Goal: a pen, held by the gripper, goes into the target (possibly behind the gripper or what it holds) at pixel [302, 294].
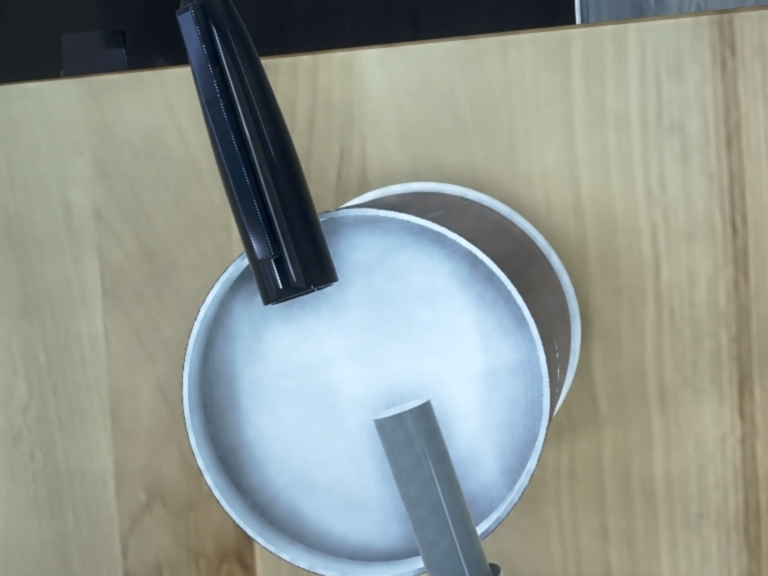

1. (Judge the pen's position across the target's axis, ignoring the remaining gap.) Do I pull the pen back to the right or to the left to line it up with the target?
left
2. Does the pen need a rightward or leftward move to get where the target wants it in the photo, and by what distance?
Leftward, 9 mm
